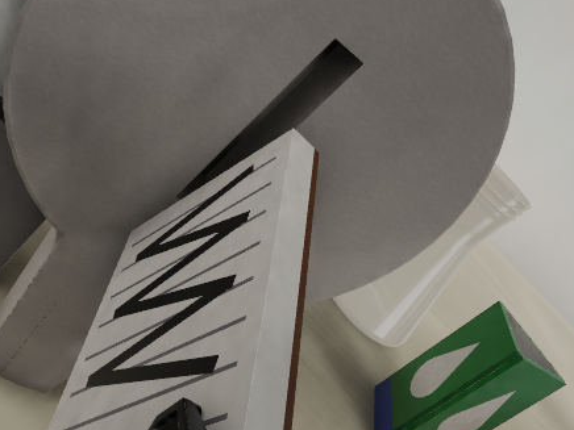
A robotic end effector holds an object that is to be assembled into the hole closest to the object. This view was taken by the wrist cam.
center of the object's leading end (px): (217, 195)
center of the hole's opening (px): (264, 133)
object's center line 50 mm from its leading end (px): (162, 386)
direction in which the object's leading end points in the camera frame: [0.16, -0.60, 0.78]
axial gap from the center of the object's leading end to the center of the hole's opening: 9 mm
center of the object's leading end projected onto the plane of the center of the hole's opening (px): (216, 174)

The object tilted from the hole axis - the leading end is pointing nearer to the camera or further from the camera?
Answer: nearer

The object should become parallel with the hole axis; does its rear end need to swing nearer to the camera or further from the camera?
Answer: nearer

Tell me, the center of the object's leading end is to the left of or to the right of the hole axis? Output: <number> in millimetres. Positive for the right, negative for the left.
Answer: -13

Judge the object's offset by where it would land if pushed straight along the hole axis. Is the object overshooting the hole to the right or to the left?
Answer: left

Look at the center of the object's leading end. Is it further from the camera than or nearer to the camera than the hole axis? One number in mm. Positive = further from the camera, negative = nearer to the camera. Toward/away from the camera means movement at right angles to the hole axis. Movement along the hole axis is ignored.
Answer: +11

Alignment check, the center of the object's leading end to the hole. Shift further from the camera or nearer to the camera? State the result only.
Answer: nearer

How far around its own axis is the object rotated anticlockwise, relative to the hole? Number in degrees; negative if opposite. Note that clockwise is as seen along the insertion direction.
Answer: -5

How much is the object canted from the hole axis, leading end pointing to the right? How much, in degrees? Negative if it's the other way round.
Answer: +13

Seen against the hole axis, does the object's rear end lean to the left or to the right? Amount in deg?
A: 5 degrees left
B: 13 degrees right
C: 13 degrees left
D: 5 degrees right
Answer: C
